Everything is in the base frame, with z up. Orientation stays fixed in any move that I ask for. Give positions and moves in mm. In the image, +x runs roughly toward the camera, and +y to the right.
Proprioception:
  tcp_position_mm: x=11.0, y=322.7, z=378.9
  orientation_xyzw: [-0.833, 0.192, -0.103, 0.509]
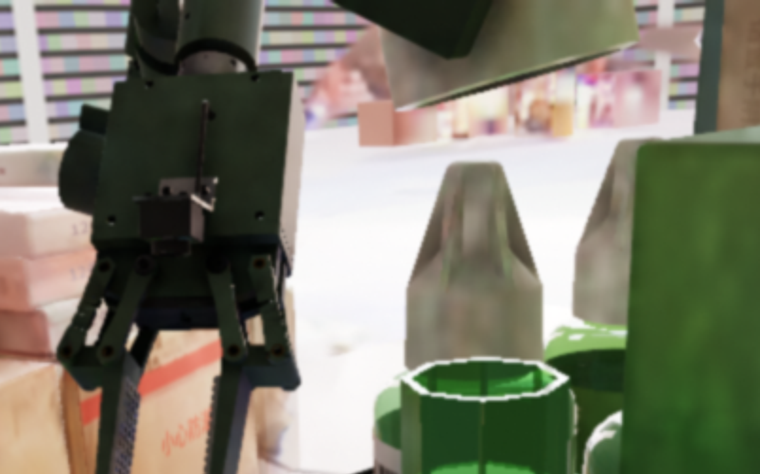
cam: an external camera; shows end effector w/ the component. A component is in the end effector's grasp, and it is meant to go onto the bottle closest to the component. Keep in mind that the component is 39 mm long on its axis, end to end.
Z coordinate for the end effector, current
378.9 mm

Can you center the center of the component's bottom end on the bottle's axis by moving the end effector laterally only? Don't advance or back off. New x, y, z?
x=2.4, y=320.7, z=378.9

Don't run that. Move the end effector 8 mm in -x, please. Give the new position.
x=3.0, y=322.7, z=378.9
